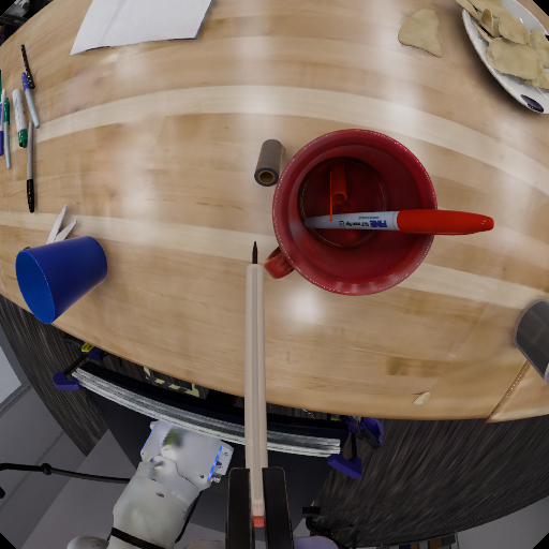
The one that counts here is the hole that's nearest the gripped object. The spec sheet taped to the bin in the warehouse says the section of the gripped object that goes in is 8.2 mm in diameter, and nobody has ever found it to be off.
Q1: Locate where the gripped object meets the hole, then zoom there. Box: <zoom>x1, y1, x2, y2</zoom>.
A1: <zoom>170, 120, 370, 320</zoom>
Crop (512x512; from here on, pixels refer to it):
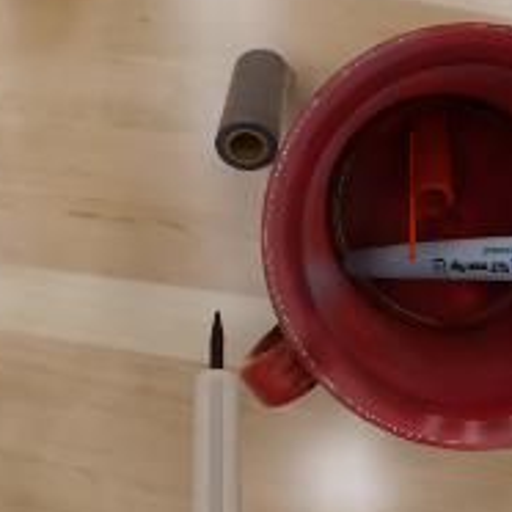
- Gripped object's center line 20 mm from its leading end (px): (216, 400)
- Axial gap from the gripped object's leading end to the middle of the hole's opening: 55.3 mm
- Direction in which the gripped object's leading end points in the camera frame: [-0.03, -0.86, 0.51]
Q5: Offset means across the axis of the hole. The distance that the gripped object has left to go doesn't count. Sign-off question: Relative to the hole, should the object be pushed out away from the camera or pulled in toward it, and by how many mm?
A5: Out away from the camera, 2.0 mm
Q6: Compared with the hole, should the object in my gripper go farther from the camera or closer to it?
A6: It should go farther from the camera.
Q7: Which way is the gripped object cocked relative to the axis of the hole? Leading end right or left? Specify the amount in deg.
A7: 7° left
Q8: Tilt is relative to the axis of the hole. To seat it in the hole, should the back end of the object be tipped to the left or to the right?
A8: left
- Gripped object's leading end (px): (217, 311)
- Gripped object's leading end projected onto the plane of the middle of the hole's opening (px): (248, 140)
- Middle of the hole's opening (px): (246, 146)
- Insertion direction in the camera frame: [0.09, -0.85, 0.52]
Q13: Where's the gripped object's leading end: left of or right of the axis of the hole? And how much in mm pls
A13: 0.2 mm right
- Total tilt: 7°
